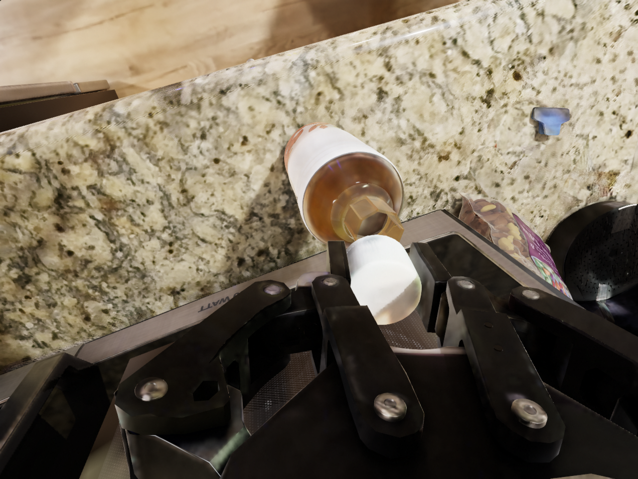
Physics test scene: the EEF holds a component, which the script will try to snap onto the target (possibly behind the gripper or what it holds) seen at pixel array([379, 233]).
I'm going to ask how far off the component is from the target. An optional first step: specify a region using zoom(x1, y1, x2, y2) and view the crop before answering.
zoom(270, 170, 440, 340)
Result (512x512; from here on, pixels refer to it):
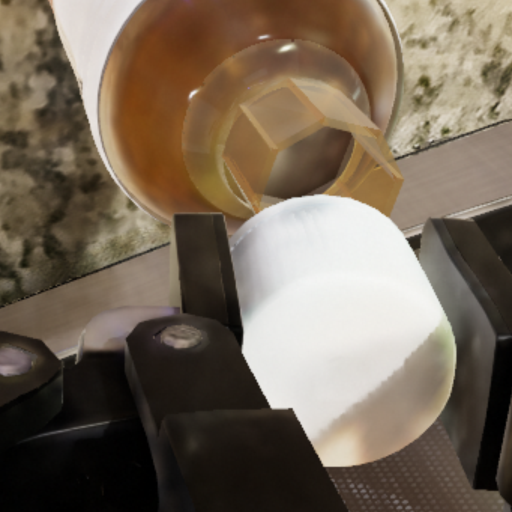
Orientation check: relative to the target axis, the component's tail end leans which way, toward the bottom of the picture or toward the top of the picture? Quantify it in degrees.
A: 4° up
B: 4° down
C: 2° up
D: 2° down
D
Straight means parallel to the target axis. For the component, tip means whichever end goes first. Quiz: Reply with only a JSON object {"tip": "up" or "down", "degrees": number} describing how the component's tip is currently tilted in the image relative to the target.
{"tip": "up", "degrees": 2}
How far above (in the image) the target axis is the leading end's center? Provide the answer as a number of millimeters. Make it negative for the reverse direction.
-7
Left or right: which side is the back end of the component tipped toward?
Left
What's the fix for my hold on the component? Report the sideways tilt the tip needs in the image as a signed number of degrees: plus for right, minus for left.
-9°
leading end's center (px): (314, 289)
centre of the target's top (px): (328, 191)
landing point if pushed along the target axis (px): (279, 233)
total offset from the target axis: 10 mm
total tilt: 9°
